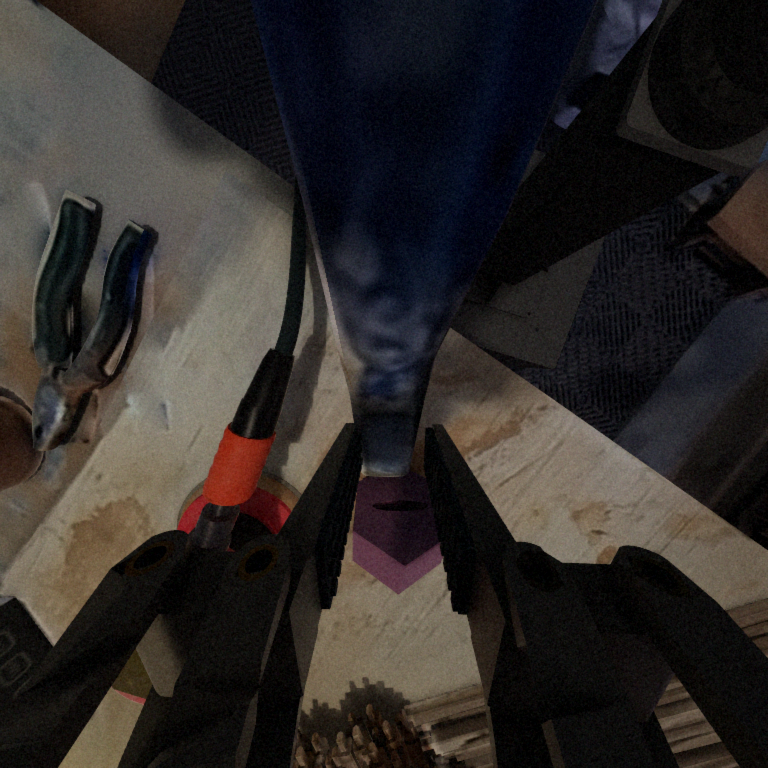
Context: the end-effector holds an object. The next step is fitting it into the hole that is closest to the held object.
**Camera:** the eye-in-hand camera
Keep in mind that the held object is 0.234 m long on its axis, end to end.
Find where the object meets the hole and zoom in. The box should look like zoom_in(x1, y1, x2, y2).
zoom_in(260, 290, 520, 550)
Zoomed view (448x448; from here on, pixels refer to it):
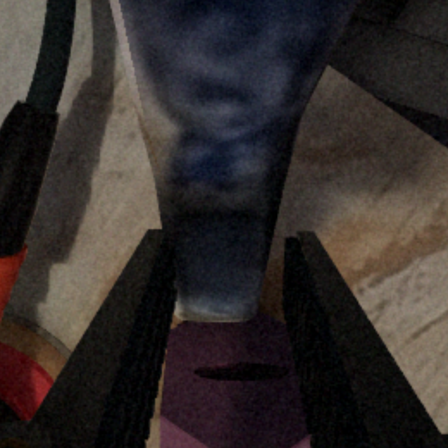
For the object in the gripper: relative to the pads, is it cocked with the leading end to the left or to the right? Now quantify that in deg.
left, 3°
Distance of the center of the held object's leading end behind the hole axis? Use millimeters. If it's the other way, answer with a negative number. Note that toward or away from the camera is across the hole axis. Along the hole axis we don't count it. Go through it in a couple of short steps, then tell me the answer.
Leading end at (214, 320), hole at (242, 371)
Gap along the axis ≈ 9.0 mm
Pushed straight in, it lands at (213, 337)
Its miss has a component of 28.6 px away from the viewer
Scale that way ≈ 2.66 px/mm
Offset = 28.6 / 2.66 = 10.8 mm
Answer: 10.8
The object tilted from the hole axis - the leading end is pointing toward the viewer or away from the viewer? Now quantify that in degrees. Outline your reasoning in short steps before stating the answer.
Leading end at (214, 320)
50 mm back along its center line: (222, 253)
If it were straight, that would be at (226, 203)
The difference has a component of 41.0 px toward the viewer
At about 2.44 px/mm, that's 41.0 / 2.44 = 16.8 mm
Its back end leans asin(16.8 / 50) = 20° that way, so its leading end points away from the viewer
Answer: away, 20°
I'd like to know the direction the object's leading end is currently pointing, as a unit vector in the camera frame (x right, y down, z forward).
[-0.04, 0.64, 0.77]
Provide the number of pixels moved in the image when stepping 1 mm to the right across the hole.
3.1
